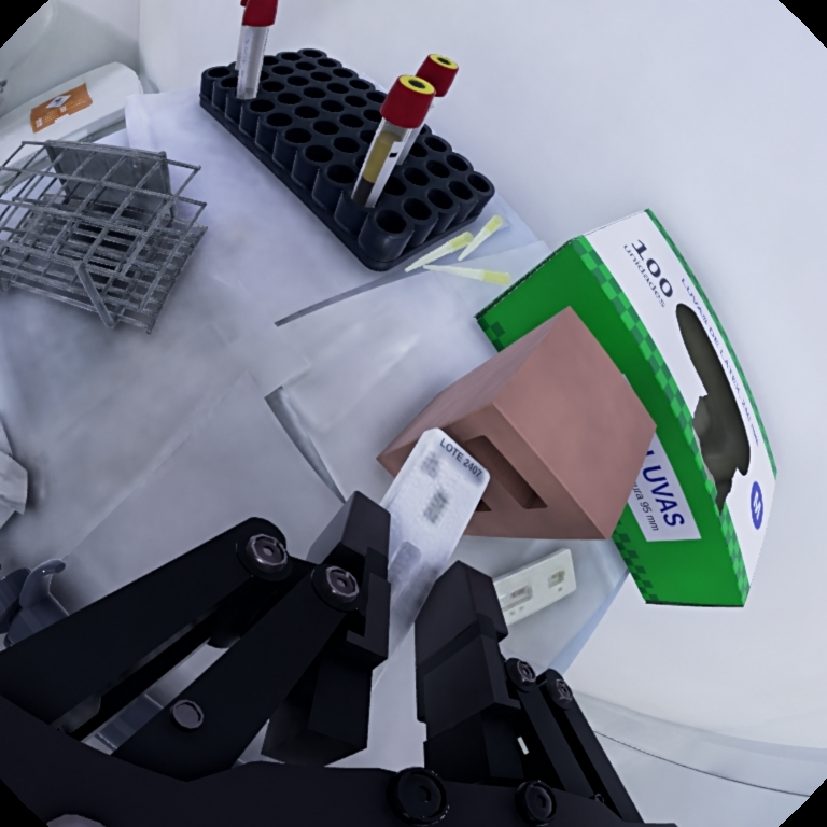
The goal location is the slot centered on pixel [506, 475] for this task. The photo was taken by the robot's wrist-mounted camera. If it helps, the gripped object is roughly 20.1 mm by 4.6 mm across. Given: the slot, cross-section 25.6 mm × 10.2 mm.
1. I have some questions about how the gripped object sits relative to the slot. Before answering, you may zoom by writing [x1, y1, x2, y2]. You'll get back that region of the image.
[300, 330, 680, 710]
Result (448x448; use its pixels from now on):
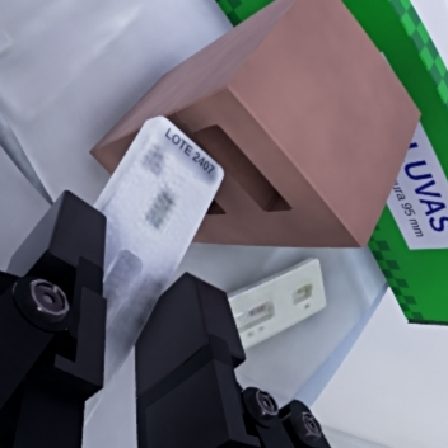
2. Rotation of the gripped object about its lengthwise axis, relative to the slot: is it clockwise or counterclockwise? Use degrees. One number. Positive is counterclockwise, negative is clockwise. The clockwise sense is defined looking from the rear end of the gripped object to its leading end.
-7
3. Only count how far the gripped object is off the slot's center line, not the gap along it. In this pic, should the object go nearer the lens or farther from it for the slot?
Farther
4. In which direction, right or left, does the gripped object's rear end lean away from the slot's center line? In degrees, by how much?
Right, 10°
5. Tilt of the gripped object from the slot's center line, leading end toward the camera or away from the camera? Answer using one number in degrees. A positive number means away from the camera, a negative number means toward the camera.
-1
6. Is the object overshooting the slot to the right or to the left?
left
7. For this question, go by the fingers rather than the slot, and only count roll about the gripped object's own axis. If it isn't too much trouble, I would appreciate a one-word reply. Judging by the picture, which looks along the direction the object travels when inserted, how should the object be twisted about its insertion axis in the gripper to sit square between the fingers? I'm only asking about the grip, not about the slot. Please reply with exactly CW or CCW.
CCW
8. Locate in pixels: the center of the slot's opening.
[243, 171]
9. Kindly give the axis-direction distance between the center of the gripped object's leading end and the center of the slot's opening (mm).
3 mm
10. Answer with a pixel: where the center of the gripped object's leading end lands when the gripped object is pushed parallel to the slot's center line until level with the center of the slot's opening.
[198, 132]
